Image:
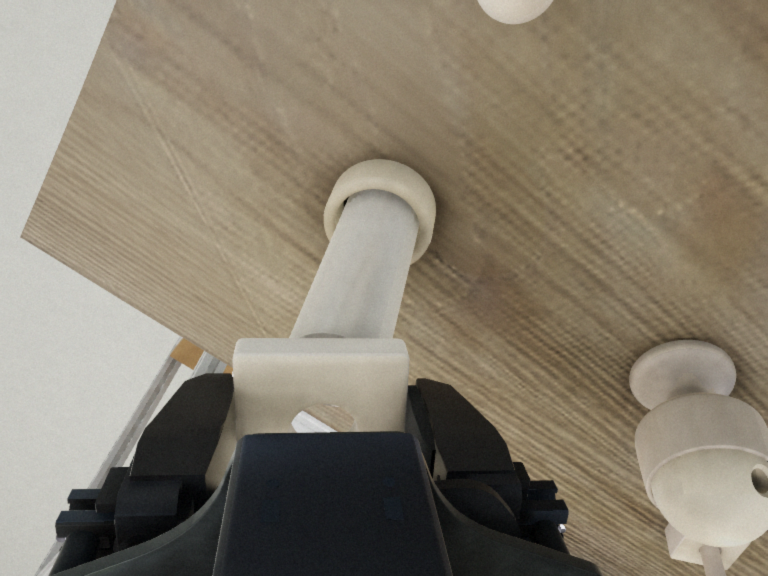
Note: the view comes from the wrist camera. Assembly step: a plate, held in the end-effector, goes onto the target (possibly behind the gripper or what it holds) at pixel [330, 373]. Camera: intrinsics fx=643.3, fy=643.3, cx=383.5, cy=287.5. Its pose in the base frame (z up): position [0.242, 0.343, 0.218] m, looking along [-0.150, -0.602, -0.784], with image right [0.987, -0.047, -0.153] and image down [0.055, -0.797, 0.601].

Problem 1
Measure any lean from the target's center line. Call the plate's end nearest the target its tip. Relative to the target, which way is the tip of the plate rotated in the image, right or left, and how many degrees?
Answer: Left, 10 degrees
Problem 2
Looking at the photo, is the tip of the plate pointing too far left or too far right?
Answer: It's pointing too far left.
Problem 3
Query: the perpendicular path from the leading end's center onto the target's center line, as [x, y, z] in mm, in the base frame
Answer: [0.0, 2.2, 0.0]
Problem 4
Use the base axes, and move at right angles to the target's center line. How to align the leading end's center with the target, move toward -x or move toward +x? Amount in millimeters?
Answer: 0.0 mm
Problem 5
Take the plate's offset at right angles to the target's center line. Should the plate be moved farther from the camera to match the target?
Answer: No
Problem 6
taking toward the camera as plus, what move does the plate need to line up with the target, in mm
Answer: +2.1 mm
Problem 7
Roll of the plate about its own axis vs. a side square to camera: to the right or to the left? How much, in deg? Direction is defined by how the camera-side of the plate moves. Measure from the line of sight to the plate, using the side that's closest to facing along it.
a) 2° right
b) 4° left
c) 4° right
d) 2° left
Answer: a
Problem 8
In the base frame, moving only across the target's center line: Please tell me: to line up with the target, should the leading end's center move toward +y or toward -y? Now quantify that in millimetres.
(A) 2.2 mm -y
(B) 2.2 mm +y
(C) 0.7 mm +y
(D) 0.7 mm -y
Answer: B
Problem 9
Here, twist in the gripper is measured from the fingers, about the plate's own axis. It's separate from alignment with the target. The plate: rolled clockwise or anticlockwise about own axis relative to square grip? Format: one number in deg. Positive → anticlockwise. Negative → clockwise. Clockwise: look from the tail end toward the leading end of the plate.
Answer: 1
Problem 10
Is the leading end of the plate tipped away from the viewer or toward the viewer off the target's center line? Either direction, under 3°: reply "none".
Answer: Away
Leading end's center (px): (321, 412)
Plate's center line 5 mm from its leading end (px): (321, 423)
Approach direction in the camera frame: [0.15, -0.60, 0.78]
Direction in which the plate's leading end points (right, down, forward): [-0.10, -0.37, 0.92]
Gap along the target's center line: 12.7 mm
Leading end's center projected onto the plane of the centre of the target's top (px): (331, 378)
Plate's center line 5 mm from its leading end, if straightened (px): (317, 426)
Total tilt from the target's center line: 21°
